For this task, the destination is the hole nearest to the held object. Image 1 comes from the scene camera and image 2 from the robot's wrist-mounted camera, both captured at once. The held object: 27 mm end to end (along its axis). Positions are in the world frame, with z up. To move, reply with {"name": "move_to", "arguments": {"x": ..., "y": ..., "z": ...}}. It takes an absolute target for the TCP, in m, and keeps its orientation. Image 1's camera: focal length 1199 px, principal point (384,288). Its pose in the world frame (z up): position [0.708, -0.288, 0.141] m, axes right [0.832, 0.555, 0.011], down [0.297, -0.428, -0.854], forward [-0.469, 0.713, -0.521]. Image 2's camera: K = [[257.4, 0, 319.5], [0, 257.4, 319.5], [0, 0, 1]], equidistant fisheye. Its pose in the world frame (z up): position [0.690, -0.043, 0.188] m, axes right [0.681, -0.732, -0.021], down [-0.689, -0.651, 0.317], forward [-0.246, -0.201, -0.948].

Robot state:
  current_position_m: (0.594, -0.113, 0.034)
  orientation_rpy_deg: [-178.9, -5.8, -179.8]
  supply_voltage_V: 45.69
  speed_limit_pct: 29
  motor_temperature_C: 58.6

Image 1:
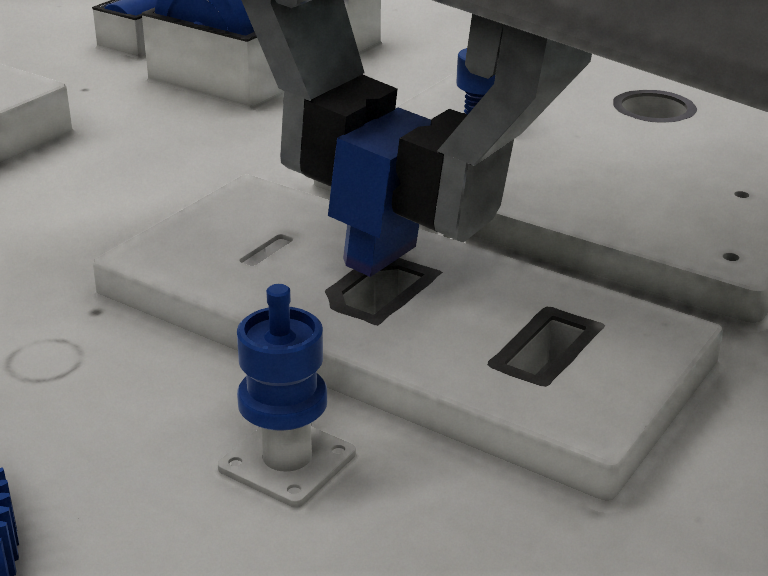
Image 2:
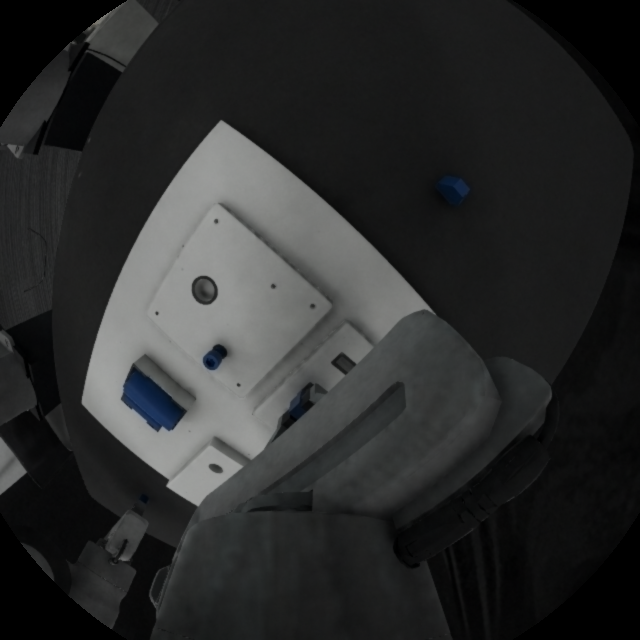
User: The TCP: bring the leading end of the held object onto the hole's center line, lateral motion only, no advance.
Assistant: {"name": "move_to", "arguments": {"x": 0.598, "y": -0.118, "z": 0.034}}
